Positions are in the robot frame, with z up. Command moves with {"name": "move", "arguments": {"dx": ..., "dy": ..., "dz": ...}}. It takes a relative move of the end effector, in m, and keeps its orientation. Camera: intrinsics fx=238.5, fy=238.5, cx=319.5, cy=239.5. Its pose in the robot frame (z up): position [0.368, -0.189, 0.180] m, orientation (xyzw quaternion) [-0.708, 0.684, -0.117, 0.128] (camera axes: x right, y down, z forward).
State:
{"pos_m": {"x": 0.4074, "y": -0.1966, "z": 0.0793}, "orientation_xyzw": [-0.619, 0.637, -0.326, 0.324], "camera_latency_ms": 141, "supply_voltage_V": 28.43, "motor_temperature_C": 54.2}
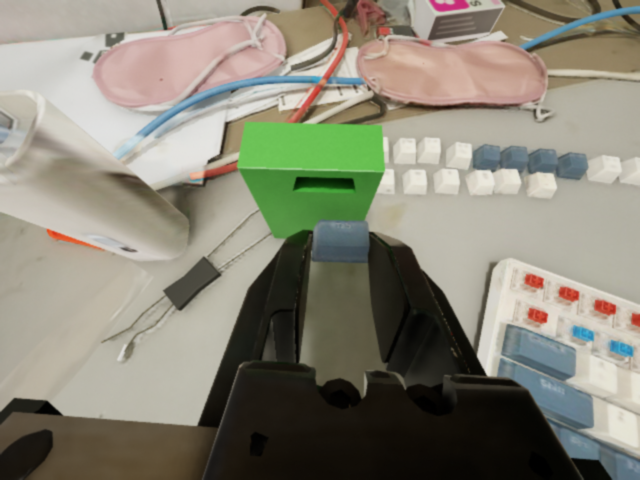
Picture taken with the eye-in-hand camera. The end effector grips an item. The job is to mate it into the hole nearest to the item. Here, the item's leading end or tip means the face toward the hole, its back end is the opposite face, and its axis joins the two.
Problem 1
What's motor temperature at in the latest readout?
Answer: 54.2 C
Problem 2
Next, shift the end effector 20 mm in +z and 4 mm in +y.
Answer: {"name": "move", "arguments": {"dx": 0.0000, "dy": 0.0040, "dz": 0.0200}}
